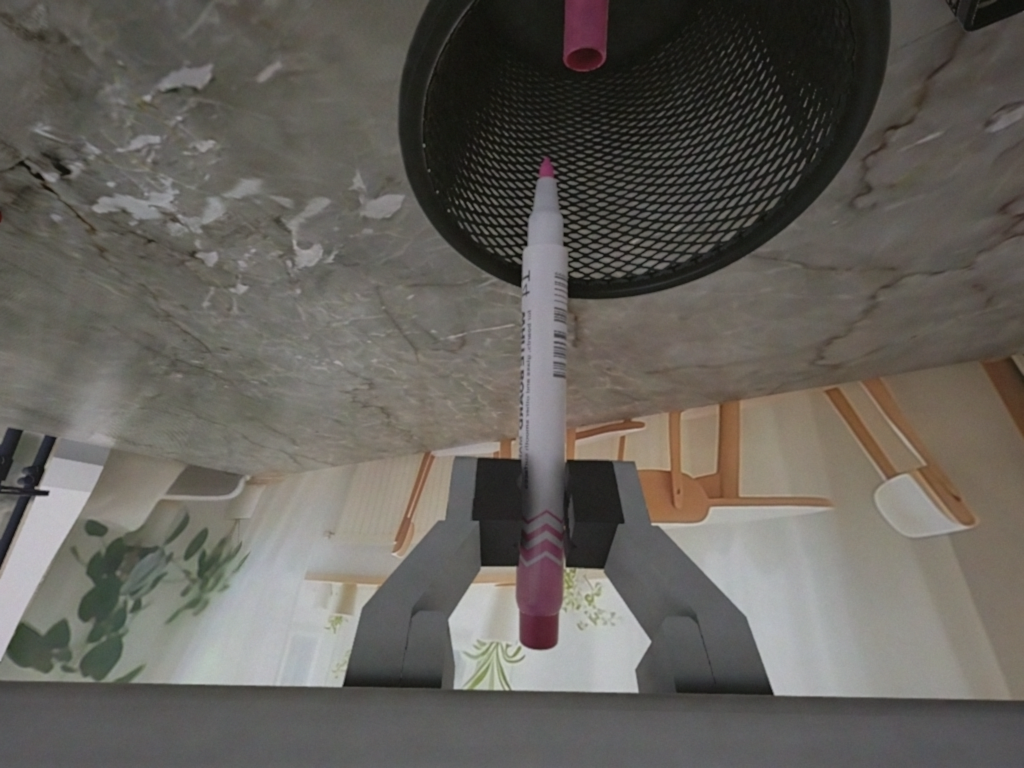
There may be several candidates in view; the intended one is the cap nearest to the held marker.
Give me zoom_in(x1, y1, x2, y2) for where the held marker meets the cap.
zoom_in(430, 0, 780, 350)
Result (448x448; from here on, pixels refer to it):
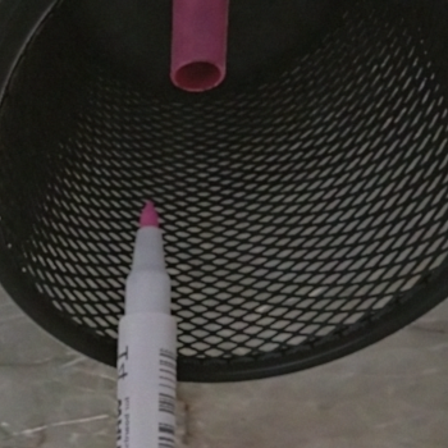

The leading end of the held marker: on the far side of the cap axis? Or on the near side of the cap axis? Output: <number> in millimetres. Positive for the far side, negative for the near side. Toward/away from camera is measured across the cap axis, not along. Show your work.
Leading end at (149, 202), cap at (197, 75)
Gap along the axis ≈ 27.6 mm
Pushed straight in, it lands at (155, 51)
Its miss has a component of 25.5 px to the near side
Scale that way ≈ 3.23 px/mm
Offset = 25.5 / 3.23 = 7.9 mm
So: -7.9

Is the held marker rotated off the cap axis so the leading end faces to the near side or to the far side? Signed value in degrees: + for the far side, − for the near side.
11

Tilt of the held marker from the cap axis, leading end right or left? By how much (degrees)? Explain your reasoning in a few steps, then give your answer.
Leading end at (149, 202)
30 mm back along its center line: (147, 352)
If it were straight, that would be at (143, 359)
The difference has a component of 3.9 px right
At about 5.17 px/mm, that's 3.9 / 5.17 = 0.8 mm
Its rear end leans asin(0.8 / 30) = 2° that way, so its leading end points left
So: Left, 2 degrees
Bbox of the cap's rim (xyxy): [174, 61, 221, 89]
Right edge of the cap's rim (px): (221, 75)
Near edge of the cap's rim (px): (199, 61)
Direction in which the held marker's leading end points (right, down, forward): [0.02, -0.99, 0.11]
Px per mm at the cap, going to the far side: 3.0
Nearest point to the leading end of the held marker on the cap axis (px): (191, 217)
